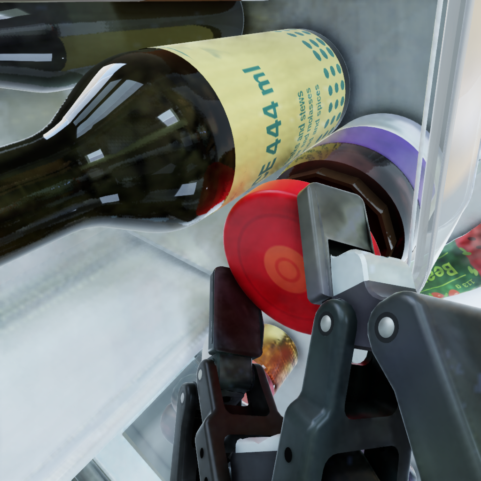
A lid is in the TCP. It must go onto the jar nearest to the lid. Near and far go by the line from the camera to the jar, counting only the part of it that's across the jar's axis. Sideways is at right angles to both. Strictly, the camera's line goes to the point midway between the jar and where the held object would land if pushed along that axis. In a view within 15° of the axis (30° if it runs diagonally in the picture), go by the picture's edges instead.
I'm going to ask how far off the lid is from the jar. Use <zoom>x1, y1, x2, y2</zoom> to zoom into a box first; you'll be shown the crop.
<zoom>230, 140, 480, 390</zoom>
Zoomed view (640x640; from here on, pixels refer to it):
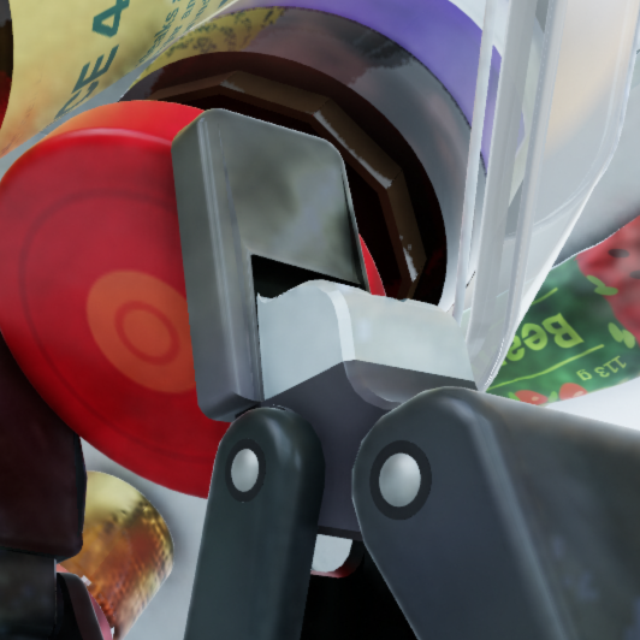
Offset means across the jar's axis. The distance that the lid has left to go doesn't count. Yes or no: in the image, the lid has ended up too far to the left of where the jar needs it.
Yes
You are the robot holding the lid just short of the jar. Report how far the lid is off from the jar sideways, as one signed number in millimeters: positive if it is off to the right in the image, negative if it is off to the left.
-0.7 mm
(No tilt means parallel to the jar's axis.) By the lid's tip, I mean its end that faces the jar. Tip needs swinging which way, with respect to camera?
Away from the camera.
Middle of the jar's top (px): (229, 254)
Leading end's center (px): (183, 295)
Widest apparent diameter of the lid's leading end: 427 px
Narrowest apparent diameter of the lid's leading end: 305 px
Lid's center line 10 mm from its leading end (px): (150, 329)
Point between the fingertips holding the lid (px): (106, 221)
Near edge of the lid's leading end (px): (308, 168)
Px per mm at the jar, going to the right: 6.2
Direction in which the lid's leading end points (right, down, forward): [0.59, -0.48, 0.65]
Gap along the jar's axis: 15.4 mm
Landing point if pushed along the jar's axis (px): (226, 251)
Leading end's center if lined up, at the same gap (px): (186, 298)
